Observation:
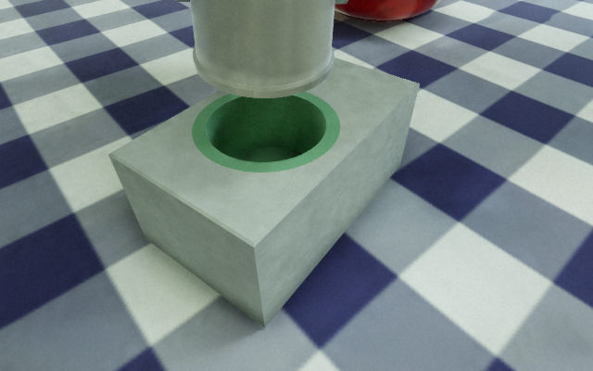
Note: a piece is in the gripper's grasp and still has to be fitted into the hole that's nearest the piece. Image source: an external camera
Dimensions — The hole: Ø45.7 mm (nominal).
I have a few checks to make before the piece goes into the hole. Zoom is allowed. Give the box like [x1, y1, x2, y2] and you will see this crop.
[110, 0, 420, 310]
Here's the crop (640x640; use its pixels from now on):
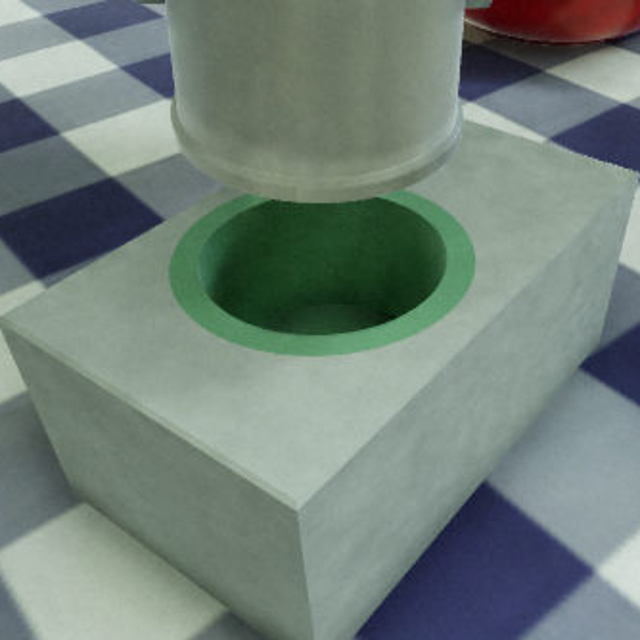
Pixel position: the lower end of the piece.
x=319, y=119
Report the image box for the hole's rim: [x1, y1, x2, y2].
[198, 191, 446, 334]
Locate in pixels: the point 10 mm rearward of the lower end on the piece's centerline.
x=317, y=57
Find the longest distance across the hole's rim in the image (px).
249
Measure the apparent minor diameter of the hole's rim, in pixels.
143
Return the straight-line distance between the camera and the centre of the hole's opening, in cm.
14.7 cm
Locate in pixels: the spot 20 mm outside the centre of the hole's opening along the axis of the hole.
x=316, y=155
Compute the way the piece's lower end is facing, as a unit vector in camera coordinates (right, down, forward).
[-0.04, 0.66, 0.75]
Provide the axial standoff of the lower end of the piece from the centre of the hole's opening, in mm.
27.7
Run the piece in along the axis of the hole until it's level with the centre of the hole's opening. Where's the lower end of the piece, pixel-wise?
x=328, y=264
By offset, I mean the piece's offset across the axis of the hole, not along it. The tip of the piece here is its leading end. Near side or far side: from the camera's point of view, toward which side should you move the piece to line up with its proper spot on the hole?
Far side
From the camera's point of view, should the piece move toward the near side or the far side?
Toward the far side.
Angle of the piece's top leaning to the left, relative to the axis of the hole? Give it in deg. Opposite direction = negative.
-2
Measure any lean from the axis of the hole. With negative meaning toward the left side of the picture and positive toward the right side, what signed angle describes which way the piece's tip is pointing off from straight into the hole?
-2°
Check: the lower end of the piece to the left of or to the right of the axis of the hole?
right
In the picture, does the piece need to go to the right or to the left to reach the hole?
It needs to go to the left.
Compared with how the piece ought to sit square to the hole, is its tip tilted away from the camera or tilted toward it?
Away from the camera
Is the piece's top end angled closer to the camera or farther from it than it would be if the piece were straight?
It's angled closer to the camera.
